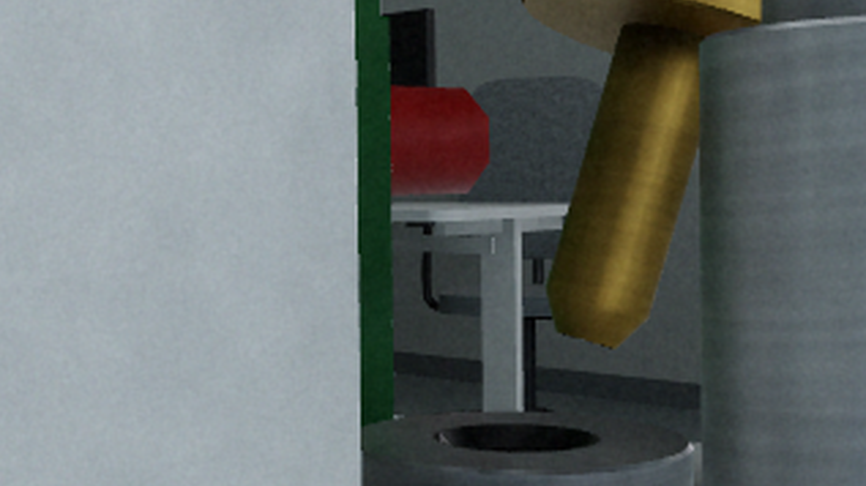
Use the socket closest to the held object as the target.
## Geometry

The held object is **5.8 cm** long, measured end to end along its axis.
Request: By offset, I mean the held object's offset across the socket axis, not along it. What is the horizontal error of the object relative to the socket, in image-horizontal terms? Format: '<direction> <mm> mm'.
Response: right 5.3 mm
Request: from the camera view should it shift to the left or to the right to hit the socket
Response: to the left
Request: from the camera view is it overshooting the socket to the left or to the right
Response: to the right
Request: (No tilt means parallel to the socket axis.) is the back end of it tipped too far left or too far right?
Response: right
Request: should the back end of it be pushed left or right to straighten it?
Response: left
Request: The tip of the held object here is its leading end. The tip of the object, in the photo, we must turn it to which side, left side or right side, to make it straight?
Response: right
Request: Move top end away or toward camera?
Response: toward
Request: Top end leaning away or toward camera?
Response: away
